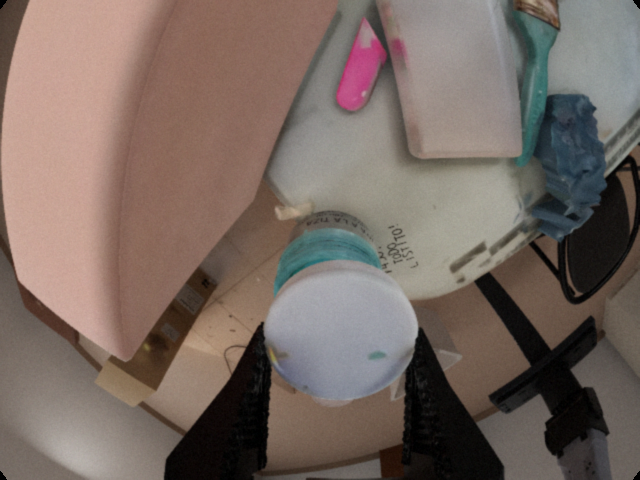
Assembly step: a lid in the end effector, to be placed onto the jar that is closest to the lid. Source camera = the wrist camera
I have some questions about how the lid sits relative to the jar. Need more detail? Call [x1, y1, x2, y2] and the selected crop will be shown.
[180, 180, 450, 450]
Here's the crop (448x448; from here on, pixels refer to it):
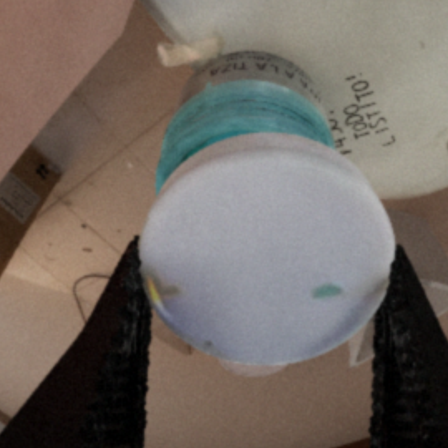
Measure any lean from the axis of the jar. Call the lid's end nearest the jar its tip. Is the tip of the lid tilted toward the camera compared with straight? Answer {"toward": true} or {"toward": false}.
{"toward": false}
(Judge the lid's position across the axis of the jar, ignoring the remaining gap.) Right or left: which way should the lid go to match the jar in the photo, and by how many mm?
Left, 6.0 mm
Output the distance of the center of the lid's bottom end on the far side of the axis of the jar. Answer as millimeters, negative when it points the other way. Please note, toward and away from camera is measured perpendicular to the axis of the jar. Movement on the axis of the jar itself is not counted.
-8.1
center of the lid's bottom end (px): x=266, y=245
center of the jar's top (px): x=247, y=204
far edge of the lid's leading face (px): x=263, y=334
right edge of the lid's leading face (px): x=382, y=242
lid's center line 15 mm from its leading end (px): x=266, y=273
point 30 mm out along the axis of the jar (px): x=245, y=264
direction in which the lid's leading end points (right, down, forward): [0.06, -0.19, 0.98]
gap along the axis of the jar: 30.1 mm
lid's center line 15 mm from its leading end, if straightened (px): x=266, y=283
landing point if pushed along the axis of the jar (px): x=265, y=186
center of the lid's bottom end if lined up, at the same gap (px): x=245, y=264
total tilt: 13.0 degrees
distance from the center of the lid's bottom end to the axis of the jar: 10.1 mm
